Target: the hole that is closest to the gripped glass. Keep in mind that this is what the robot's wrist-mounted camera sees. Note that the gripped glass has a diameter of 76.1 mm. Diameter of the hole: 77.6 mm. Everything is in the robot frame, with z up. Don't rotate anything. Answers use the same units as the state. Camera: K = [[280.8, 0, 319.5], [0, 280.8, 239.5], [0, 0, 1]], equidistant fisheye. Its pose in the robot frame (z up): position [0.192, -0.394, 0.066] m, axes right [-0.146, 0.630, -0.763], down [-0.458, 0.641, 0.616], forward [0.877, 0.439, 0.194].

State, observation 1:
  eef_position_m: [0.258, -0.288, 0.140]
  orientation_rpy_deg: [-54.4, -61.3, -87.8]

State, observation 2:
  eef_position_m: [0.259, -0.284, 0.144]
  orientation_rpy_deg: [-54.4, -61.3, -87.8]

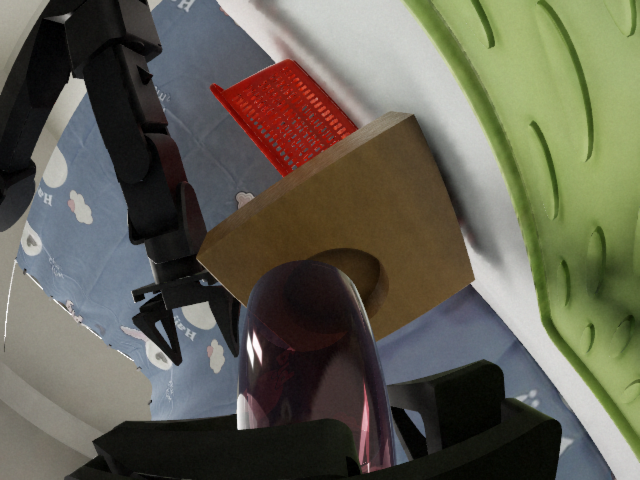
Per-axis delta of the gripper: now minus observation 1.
[0.001, 0.004, 0.004]
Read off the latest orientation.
[-54.4, -61.3, -87.8]
